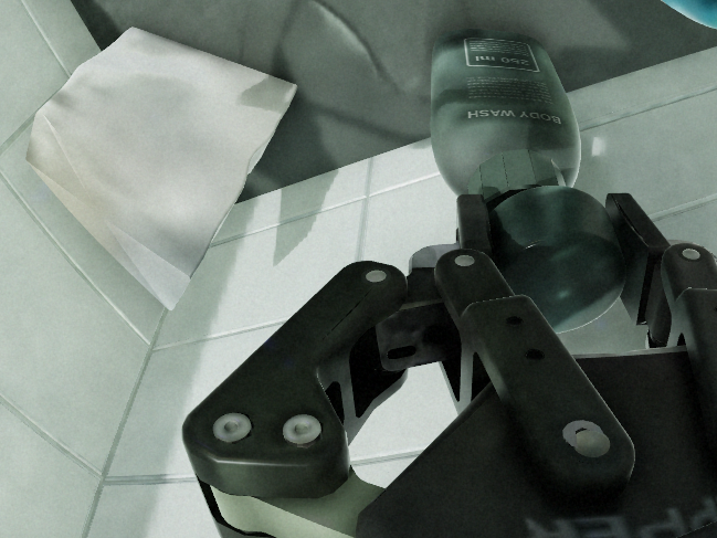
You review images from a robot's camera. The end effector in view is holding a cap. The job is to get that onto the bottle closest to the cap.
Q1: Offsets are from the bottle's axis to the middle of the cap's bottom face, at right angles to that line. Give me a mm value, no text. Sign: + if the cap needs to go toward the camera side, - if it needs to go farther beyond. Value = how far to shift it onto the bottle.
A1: -7.9
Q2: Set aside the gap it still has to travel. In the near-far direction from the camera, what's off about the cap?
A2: It's too near the camera.
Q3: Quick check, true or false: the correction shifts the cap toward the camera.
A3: False
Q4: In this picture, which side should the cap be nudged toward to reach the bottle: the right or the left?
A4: It should be nudged toward the left.
